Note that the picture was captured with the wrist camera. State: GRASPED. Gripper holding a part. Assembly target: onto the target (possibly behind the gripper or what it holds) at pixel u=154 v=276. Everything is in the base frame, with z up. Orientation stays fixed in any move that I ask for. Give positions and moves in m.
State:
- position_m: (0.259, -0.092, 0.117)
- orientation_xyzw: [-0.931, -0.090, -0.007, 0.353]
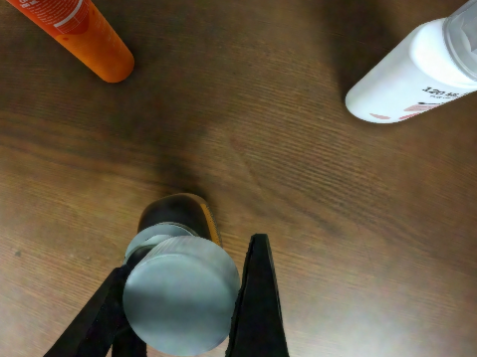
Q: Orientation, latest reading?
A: [-0.931, -0.090, -0.007, 0.353]
